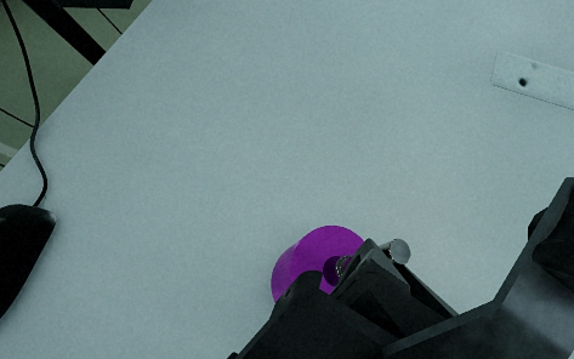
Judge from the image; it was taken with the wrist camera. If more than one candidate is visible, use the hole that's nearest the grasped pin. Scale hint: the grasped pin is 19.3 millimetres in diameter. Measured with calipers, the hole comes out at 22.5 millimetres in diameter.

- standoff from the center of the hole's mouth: 20.3 mm
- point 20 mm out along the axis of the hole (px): [348, 266]
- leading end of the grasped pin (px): [347, 269]
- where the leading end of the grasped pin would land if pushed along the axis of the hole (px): [335, 274]
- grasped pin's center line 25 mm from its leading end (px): [364, 263]

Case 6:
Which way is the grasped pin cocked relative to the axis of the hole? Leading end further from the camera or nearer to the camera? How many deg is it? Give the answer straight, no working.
0 degrees

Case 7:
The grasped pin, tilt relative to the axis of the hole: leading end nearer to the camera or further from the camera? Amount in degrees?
0 degrees

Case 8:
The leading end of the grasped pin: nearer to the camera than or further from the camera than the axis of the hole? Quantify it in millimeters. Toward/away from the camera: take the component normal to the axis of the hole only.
1.7 mm nearer

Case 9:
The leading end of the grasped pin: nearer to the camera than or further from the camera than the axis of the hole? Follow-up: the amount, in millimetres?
1.7 mm nearer
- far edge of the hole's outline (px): [349, 266]
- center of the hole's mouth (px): [336, 271]
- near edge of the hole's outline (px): [323, 276]
